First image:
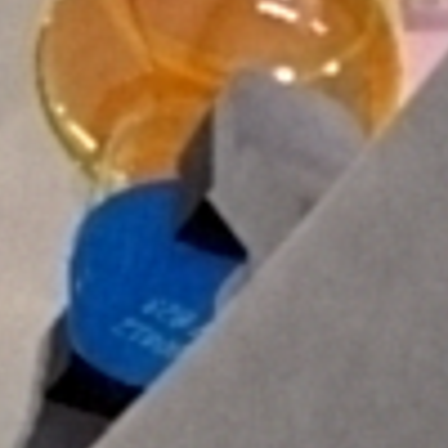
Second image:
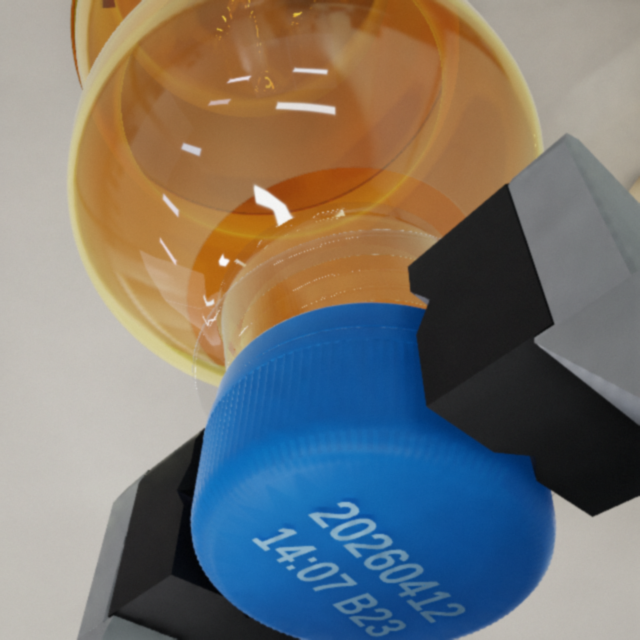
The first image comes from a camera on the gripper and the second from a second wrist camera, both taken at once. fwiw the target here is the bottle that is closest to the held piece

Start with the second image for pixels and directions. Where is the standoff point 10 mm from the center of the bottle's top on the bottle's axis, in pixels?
(387, 476)
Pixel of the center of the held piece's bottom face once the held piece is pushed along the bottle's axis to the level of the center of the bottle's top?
(360, 388)
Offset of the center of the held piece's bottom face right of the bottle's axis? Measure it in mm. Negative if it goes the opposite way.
-0.2
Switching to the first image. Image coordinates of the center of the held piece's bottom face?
(177, 248)
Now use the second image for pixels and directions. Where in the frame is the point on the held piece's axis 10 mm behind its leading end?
(370, 516)
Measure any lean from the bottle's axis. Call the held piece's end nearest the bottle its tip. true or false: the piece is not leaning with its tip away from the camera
false
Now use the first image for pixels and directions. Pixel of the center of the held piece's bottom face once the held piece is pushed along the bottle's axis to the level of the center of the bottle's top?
(183, 224)
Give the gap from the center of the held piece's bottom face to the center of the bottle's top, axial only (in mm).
4.4
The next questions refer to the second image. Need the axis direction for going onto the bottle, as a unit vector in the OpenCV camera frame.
[-0.16, -0.66, 0.73]
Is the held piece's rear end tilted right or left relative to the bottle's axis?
left
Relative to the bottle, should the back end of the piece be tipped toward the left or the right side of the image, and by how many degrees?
Toward the right side, 11 degrees
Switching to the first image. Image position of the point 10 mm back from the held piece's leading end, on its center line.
(181, 308)
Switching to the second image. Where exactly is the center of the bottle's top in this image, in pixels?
(363, 390)
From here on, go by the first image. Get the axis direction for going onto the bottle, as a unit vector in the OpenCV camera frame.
[0.21, -0.55, 0.81]
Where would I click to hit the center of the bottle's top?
(181, 222)
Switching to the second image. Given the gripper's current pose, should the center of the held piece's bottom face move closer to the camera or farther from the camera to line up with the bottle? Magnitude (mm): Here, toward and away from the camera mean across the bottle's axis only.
0.3 mm farther
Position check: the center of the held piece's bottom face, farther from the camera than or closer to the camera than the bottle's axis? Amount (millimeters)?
0.3 mm closer
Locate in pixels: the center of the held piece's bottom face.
(370, 423)
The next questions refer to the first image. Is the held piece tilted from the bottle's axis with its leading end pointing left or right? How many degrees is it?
13° left
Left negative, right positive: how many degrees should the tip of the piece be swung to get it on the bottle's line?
13°
